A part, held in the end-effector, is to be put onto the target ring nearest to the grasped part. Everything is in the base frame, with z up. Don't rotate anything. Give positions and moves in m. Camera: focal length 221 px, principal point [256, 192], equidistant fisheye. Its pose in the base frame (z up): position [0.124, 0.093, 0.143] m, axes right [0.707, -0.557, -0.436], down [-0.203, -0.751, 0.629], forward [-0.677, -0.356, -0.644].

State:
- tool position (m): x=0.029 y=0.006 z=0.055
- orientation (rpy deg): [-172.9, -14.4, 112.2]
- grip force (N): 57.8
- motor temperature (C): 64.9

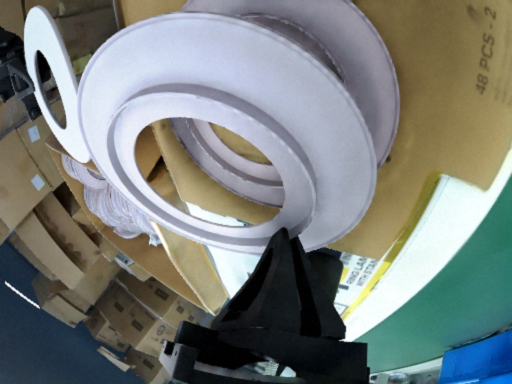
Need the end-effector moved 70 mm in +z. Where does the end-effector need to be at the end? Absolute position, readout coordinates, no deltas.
x=0.029 y=0.006 z=0.125
